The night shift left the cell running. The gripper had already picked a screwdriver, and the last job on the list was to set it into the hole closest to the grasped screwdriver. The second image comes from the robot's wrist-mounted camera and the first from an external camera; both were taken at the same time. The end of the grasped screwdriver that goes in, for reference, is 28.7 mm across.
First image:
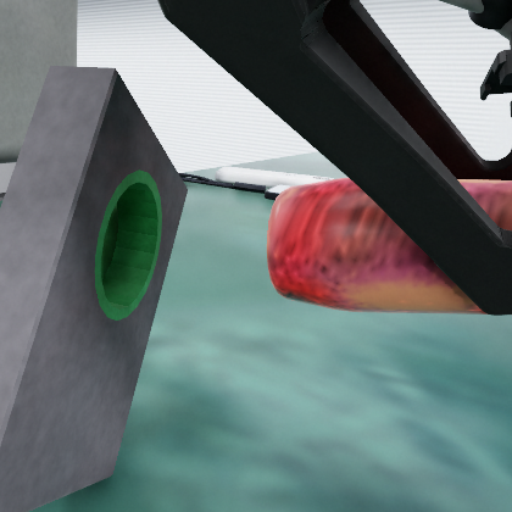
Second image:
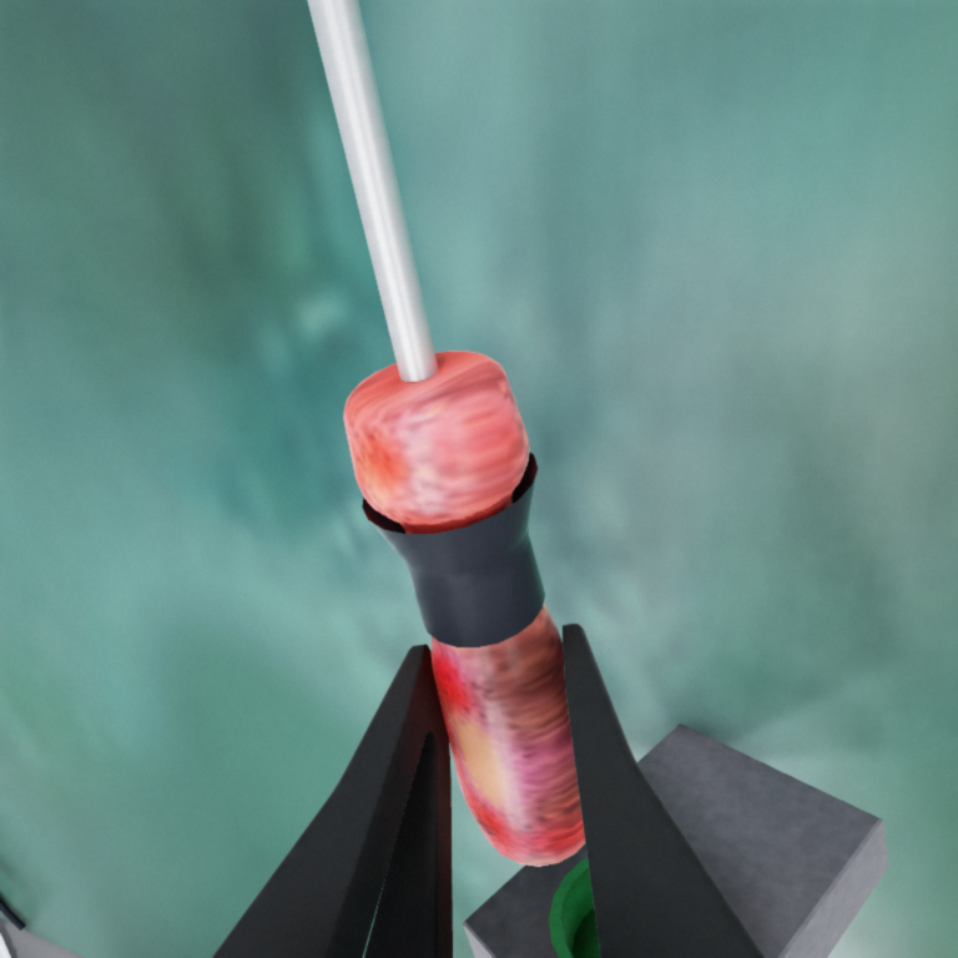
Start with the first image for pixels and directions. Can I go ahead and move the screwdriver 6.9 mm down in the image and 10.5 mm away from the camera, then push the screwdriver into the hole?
No. That move goes the wrong way. Tilt the screwdriver's rear end 8° down in the image and 10° away from the camera, pivoting on its leading end. Move the screwdriver 6.9 mm down in the image and 10.5 mm toward the camera. Then push it straight in.
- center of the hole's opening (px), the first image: (132, 246)
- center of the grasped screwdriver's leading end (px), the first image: (279, 243)
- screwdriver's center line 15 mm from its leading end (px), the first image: (346, 244)
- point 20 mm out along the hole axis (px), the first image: (211, 260)
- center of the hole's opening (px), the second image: (626, 914)
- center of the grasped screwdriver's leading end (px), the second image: (541, 812)
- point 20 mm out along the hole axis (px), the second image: (609, 849)
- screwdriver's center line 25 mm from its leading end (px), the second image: (520, 738)
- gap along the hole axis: 33.1 mm
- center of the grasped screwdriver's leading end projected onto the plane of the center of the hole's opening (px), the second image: (573, 919)
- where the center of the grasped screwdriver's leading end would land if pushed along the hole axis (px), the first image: (153, 222)
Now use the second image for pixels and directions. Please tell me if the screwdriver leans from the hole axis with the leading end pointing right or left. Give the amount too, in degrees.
1° left
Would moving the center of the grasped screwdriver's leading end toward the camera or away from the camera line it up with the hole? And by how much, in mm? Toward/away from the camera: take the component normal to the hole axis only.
2.3 mm toward
